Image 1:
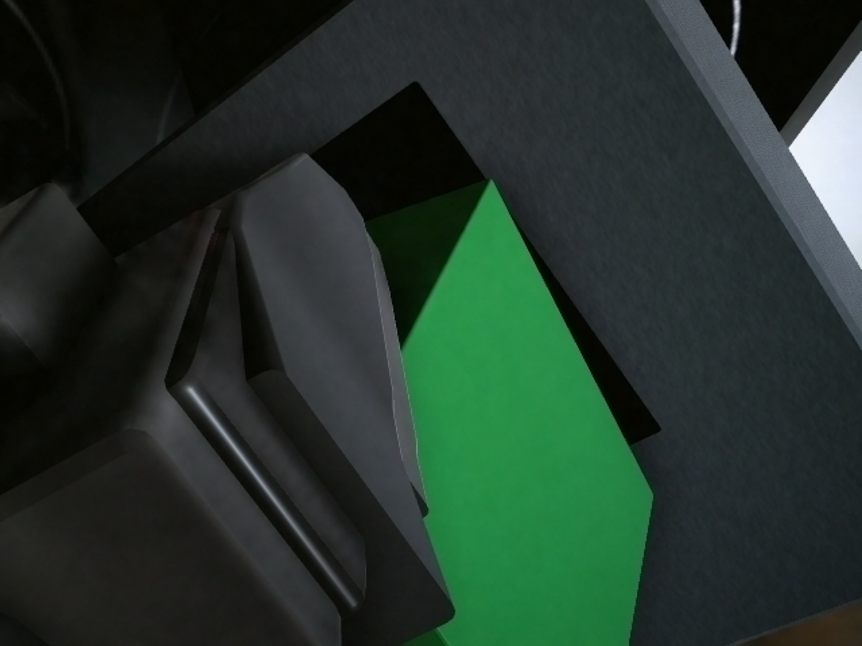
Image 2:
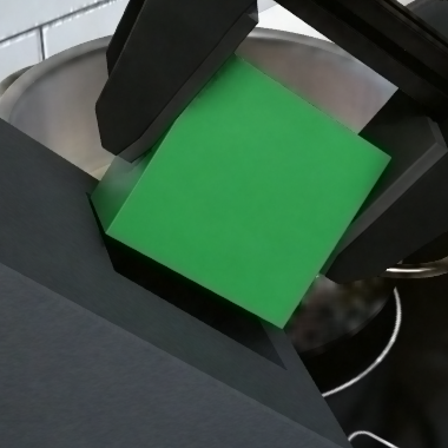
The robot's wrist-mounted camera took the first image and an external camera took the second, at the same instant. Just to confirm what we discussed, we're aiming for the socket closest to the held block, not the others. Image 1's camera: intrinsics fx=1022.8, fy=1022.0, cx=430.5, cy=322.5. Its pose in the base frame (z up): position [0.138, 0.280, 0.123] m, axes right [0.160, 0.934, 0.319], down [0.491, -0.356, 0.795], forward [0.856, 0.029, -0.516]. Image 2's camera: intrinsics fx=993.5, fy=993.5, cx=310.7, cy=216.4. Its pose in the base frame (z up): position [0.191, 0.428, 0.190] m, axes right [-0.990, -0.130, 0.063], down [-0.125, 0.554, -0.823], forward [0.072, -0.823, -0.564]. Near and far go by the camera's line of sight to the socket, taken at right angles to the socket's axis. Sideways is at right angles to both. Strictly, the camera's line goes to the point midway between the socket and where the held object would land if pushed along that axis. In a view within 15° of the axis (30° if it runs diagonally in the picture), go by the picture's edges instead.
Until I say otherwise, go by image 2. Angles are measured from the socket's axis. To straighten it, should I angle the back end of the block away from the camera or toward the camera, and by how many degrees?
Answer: Toward the camera, 5 degrees

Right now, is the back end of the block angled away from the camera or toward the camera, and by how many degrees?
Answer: Away from the camera, 5 degrees

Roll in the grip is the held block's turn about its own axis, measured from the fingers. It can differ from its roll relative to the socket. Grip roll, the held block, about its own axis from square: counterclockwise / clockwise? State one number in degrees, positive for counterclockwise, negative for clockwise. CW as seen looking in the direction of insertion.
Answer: -2

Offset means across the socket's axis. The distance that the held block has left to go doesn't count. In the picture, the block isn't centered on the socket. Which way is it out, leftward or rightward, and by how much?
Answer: Leftward, 2.6 mm

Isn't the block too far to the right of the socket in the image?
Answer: No

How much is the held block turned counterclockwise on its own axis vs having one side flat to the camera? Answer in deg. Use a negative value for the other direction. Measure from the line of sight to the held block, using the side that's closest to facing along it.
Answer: 18

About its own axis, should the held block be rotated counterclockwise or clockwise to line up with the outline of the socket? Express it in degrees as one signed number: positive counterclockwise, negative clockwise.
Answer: 10

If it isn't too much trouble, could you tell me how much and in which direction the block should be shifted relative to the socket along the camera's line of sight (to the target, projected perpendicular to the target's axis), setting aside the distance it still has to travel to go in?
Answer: 4.5 mm away from the camera

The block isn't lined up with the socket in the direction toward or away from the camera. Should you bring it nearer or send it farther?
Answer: Farther
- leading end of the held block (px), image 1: (457, 378)
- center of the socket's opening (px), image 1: (418, 337)
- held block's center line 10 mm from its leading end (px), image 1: (428, 445)
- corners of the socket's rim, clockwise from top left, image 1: (180, 246), (416, 79), (662, 430), (420, 541)
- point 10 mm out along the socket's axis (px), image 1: (394, 386)
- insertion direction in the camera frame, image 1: [0.21, -0.45, 0.87]
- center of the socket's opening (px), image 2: (185, 280)
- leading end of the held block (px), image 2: (183, 262)
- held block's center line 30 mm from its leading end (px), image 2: (269, 126)
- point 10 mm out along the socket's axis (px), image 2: (218, 241)
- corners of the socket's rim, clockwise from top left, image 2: (85, 191), (240, 287), (287, 370), (114, 271)
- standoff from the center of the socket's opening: 3.7 mm
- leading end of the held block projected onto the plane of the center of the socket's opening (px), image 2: (171, 276)
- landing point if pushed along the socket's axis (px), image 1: (464, 360)

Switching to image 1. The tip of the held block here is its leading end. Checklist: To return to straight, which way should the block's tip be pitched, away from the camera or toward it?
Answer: The tip should be pitched 10° away from the camera.
